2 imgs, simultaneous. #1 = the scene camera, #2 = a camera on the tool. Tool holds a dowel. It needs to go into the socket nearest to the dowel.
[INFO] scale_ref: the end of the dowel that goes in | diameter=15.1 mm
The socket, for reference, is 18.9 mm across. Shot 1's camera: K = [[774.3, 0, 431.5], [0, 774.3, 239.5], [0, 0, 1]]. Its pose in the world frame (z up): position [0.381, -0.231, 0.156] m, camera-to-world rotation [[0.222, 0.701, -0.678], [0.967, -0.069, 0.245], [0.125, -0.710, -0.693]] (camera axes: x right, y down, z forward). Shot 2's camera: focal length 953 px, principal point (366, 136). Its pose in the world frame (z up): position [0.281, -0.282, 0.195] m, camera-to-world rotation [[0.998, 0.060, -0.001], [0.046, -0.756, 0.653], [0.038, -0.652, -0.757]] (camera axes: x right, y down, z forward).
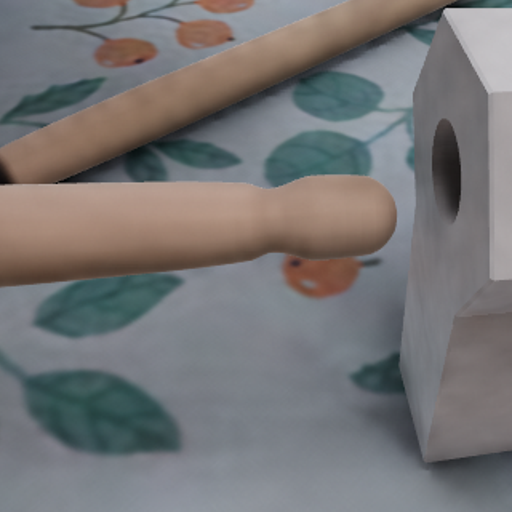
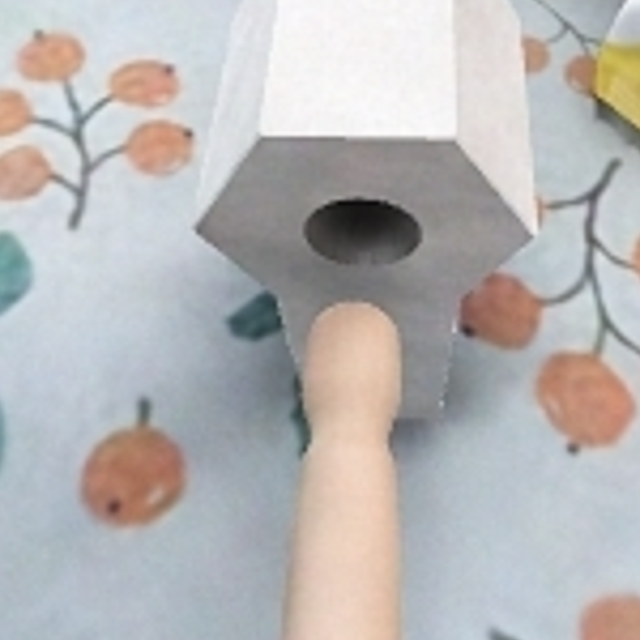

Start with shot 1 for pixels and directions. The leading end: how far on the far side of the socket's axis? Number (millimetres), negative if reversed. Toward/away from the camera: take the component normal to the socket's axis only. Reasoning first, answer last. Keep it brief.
Shot 1: leading end at (397, 213), socket at (445, 172)
Shot 2: leading end at (354, 307), socket at (362, 234)
Let g be the gap along the axis, d the offset away from shot 1's camera, and s the offset downward in shot 1
s ≈ 6.9 mm
In shot 1 it looks 9.2 mm out along the axis: 0.96 g + 0.27 d - 0.01 s = 9.2
In shot 2 it looks -0.5 mm across the axis (right is positive): -0.74 d + 0.67 s = -0.5
Solving: g = 7.7 mm, d = 6.9 mm
Answer: 6.9

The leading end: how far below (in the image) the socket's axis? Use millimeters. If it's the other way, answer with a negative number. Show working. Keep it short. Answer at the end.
Leading end at (397, 213), socket at (445, 172)
Gap along the axis ≈ 7.7 mm
Pushed straight in, it lands at (437, 211)
Its miss has a component of 38.1 px down in the image
Scale that way ≈ 5.53 px/mm
Offset = 38.1 / 5.53 = 6.9 mm
Answer: 6.9

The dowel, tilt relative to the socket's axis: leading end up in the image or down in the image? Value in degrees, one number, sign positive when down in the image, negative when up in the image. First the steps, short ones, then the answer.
Leading end at (397, 213)
50 mm back along its center line: (104, 230)
If it were straight, that would be at (105, 231)
The difference has a component of 1.9 px up in the image
At about 6.0 px/mm, that's 1.9 / 6.0 = 0.3 mm
Its tail end leans asin(0.3 / 50) = 0° that way
Answer: 0

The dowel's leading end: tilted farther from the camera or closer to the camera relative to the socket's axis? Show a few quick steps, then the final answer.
Leading end at (397, 213)
50 mm back along its center line: (104, 230)
If it were straight, that would be at (105, 231)
The difference has a component of 1.4 px closer to the camera
At about 0.98 px/mm, that's 1.4 / 0.98 = 1.4 mm
Its tail end leans asin(1.4 / 50) = 2° that way, so its leading end points farther from the camera
Answer: Farther
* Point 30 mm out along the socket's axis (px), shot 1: (272, 181)
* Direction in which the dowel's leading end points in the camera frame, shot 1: [0.96, -0.06, 0.27]
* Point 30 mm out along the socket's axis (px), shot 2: (351, 411)
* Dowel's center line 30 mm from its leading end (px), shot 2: (347, 490)
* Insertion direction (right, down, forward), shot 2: [0.05, -0.76, 0.65]
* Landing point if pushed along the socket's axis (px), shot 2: (357, 267)
